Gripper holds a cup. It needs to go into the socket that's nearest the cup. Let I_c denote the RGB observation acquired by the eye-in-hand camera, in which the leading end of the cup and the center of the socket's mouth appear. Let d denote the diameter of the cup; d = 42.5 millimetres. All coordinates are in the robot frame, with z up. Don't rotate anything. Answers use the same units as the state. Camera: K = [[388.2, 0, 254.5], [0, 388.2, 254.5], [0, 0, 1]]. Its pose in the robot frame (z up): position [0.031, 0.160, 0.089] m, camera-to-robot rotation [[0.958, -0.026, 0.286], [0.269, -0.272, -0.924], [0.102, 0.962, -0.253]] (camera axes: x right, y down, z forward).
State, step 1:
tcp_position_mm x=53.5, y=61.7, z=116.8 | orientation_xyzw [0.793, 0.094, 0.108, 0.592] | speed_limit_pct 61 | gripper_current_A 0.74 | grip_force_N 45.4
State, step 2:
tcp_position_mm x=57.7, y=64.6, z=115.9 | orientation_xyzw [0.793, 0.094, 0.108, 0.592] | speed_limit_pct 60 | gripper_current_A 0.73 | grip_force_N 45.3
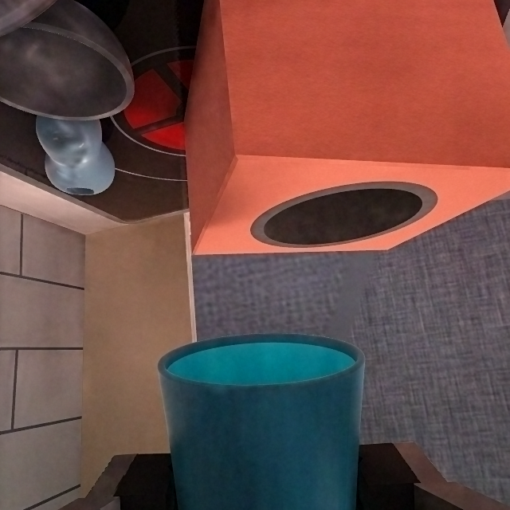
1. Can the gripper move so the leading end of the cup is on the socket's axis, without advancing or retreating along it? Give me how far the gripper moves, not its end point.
x=30.9, y=-11.7, z=0.0

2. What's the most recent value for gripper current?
0.73 A
